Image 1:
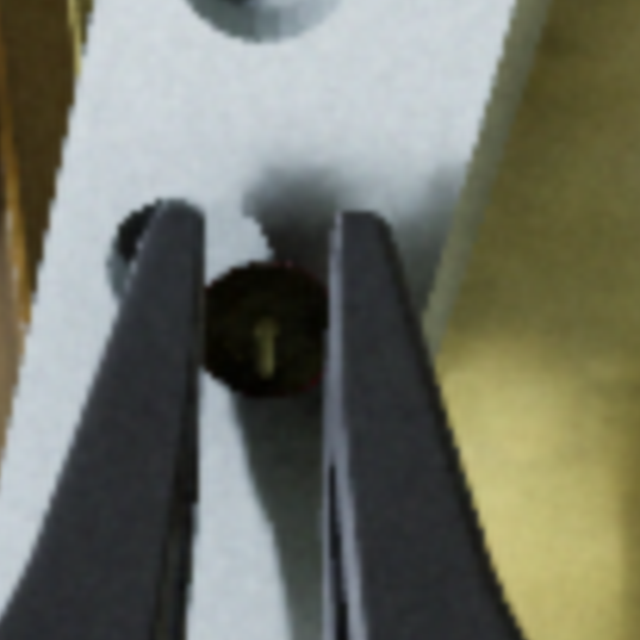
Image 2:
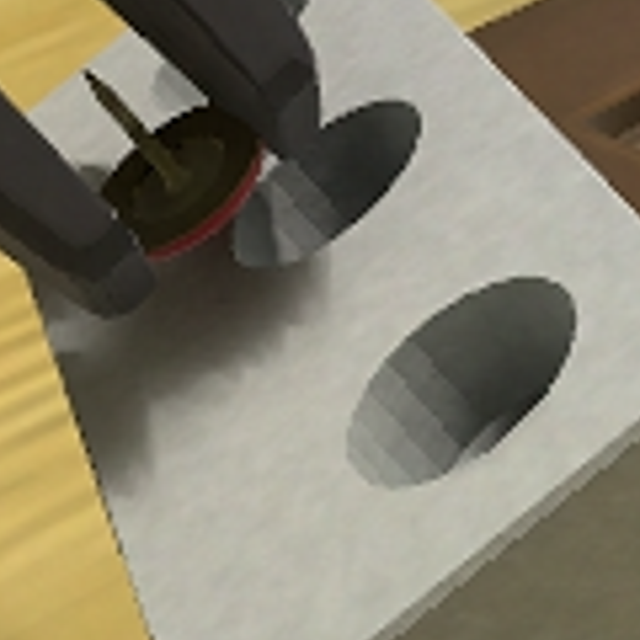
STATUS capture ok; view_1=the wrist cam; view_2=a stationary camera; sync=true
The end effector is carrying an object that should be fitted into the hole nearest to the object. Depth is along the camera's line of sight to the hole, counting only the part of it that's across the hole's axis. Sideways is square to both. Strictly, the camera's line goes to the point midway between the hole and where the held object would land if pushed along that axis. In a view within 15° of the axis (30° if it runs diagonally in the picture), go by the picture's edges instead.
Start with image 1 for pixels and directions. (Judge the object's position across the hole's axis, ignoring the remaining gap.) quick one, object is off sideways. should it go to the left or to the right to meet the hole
to the left
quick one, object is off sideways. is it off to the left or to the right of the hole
to the right
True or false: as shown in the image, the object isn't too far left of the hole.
True
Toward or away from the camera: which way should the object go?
Toward the camera
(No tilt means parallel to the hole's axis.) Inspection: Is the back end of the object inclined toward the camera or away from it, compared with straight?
The back end is inclined 8° toward the camera.
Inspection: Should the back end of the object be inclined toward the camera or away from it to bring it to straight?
The back end should be inclined 8° away from the camera.
